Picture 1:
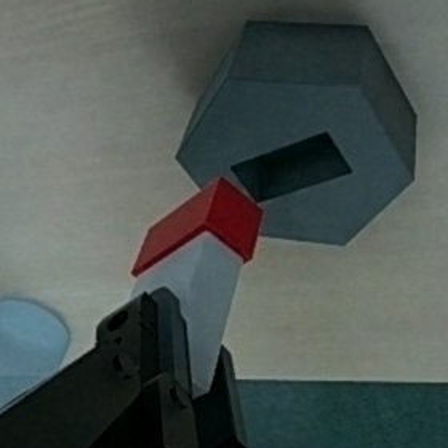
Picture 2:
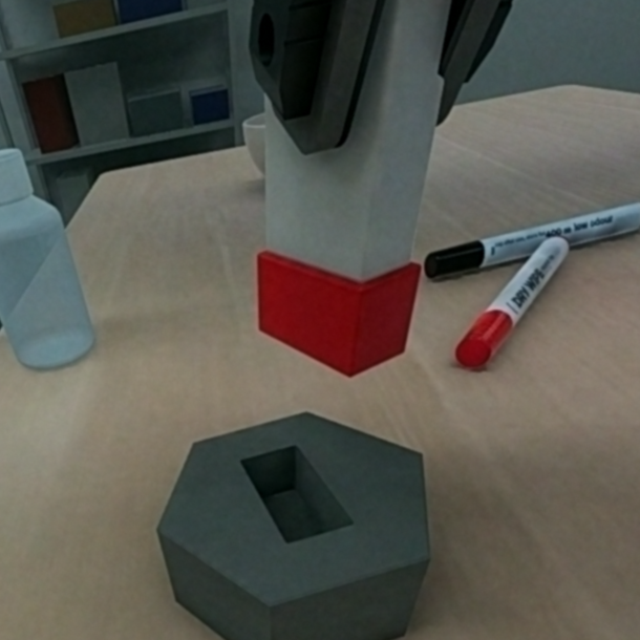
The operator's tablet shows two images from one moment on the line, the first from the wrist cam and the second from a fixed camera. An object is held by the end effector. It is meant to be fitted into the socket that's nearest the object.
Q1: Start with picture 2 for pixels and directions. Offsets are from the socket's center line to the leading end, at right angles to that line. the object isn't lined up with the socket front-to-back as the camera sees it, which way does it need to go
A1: forward, toward the camera

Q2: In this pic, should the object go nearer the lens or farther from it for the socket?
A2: Nearer

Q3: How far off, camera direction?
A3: 22 mm too far from the camera.

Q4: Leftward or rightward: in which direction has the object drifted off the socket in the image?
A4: Rightward

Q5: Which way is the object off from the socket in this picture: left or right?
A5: right

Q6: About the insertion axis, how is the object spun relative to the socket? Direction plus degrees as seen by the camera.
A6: CCW 15°

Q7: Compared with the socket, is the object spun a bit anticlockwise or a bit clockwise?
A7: anticlockwise

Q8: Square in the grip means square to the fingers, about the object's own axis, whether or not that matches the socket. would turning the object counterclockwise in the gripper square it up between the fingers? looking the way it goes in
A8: no

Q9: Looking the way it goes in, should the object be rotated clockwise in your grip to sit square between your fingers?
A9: Yes
